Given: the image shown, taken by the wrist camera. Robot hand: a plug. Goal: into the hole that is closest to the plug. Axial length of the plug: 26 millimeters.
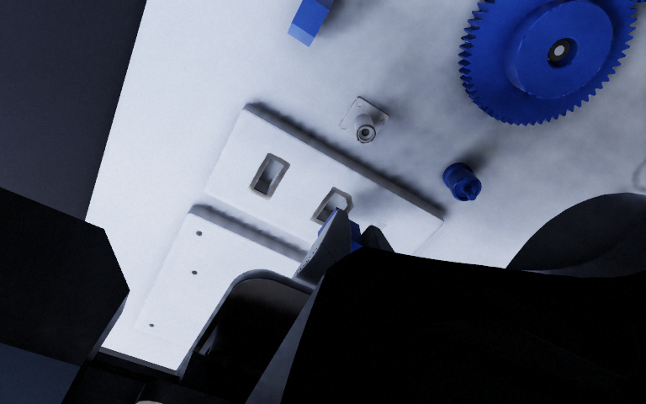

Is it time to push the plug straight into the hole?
No. Swing the plug's rear end 3° away from the camera, pivoting on its leading end. Move the plug 2.0 mm away from the camera. Then slide it straight in.
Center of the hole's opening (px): [333, 209]
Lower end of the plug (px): [333, 223]
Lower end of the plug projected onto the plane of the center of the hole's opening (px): [333, 206]
